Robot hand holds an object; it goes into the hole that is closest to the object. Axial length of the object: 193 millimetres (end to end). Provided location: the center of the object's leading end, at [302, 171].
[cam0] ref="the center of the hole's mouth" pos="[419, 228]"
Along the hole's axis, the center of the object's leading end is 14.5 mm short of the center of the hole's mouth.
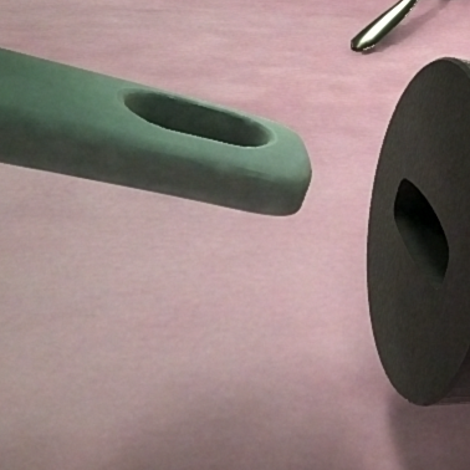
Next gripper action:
Tilt the object's tail end 8° toward the bottom of the picture and 4° to the far side, pivoting on its leading end. Move the object 6.6 mm toward the bottom of the picture and 7.9 mm to the near side. Then push it straight in.
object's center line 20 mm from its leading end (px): [140, 132]
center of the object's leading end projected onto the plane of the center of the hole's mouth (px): [404, 181]
